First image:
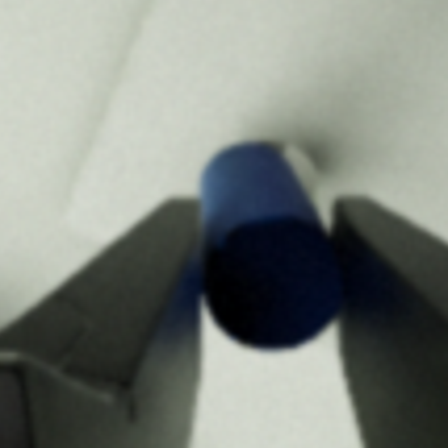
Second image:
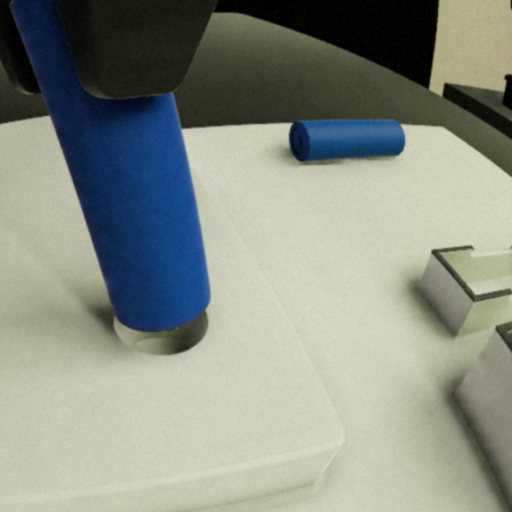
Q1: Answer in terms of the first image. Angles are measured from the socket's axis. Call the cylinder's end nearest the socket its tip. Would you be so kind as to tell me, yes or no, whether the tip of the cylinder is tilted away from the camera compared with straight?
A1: Yes

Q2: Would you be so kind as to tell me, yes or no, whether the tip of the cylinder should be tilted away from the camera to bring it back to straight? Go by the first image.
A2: No

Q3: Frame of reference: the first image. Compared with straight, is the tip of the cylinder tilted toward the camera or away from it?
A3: The tip is tilted 8° away from the camera.

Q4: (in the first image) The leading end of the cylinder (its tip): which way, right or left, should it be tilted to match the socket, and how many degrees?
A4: Right, 8°

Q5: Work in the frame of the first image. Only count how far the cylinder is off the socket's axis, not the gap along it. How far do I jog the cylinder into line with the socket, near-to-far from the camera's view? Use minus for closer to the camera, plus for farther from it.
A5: +1.2 mm

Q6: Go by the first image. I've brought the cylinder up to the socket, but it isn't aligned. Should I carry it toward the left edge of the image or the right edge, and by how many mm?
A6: The right edge, 3.4 mm

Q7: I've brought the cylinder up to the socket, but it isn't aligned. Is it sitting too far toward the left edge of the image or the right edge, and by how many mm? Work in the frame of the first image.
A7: The left edge, 3.4 mm
